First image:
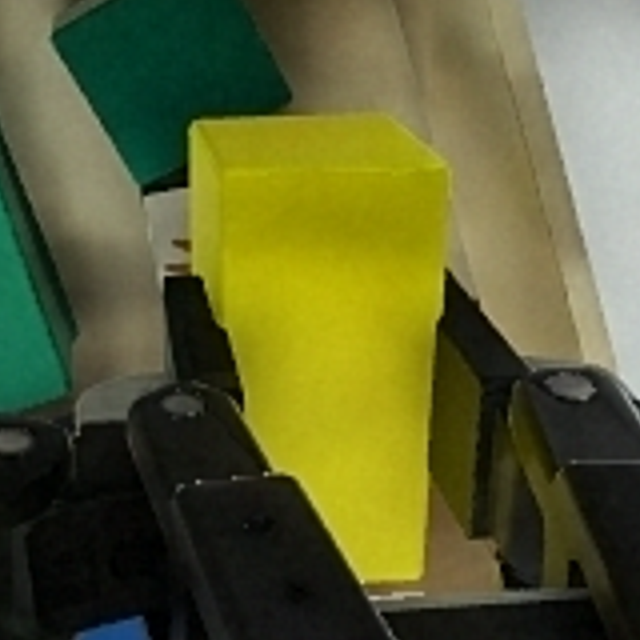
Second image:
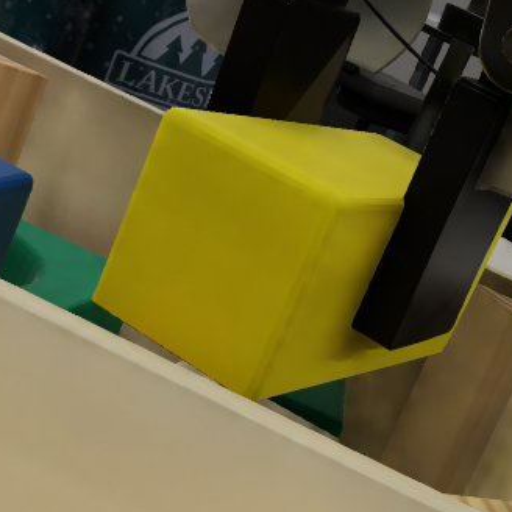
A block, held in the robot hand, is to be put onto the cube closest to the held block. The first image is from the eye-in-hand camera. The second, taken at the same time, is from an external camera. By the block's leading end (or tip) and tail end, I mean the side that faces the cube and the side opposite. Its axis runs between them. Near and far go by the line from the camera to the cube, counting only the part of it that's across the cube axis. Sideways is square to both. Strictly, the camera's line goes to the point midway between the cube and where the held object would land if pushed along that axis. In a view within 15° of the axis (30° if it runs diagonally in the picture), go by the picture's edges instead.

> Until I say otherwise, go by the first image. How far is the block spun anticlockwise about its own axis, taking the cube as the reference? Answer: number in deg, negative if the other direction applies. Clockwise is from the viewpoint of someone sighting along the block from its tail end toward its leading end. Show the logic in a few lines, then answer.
Across its leading end, its midline runs from (190, 310) to (381, 304)
Matched to the cube, that would run from (192, 325) to (380, 289)
So it's rolled about 9° clockwise
So: -9

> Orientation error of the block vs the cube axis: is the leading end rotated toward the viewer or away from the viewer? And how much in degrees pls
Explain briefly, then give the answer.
Leading end at (286, 307)
20 mm back along its center line: (309, 363)
If it were straight, that would be at (310, 357)
The difference has a component of 4.4 px away from the viewer
At about 6.73 px/mm, that's 4.4 / 6.73 = 0.7 mm
Its tail end leans asin(0.7 / 20) = 2° that way, so its leading end points toward the viewer
So: toward, 2°

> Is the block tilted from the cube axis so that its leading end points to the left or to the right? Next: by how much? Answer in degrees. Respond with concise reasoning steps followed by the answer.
Leading end at (286, 307)
20 mm back along its center line: (309, 363)
If it were straight, that would be at (310, 357)
The difference has a component of 2.8 px to the left
At about 7.39 px/mm, that's 2.8 / 7.39 = 0.4 mm
Its tail end leans asin(0.4 / 20) = 1° that way, so its leading end points to the right
So: right, 1°

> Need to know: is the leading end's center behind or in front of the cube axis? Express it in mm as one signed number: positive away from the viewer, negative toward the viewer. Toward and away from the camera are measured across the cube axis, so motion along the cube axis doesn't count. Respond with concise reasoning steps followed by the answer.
The first image: leading end at (286, 307), cube at (248, 264)
The second image: leading end at (284, 329), cube at (230, 415)
Let g be the gap along the axis, d the offset away from the first image's camera, and s the offset to the right in the first image
s ≈ 2.5 mm
In the first image it looks 8.3 mm out along the axis: 0.34 g + 0.94 d - 0.02 s = 8.3
In the second image it looks 15.0 mm out along the axis: 0.93 g - 0.36 d - 0.02 s = 15.0
Solving: g = 17.2 mm, d = 2.7 mm
So: 2.7
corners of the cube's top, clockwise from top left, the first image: (139, 193), (327, 156), (352, 332), (173, 366)
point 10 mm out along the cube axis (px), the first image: (257, 283)
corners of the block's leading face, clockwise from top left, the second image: (85, 299), (308, 274), (443, 353), (251, 407)
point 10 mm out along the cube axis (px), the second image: (254, 359)
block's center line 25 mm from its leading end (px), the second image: (347, 178)
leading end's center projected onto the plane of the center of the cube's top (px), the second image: (242, 427)
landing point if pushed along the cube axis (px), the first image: (269, 271)

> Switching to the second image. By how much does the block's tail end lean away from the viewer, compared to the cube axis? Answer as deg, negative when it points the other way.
-2

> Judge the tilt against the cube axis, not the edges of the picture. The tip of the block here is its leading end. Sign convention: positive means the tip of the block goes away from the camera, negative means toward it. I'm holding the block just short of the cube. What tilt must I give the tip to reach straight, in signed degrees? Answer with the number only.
-2

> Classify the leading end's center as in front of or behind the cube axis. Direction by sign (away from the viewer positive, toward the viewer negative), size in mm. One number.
-2.8
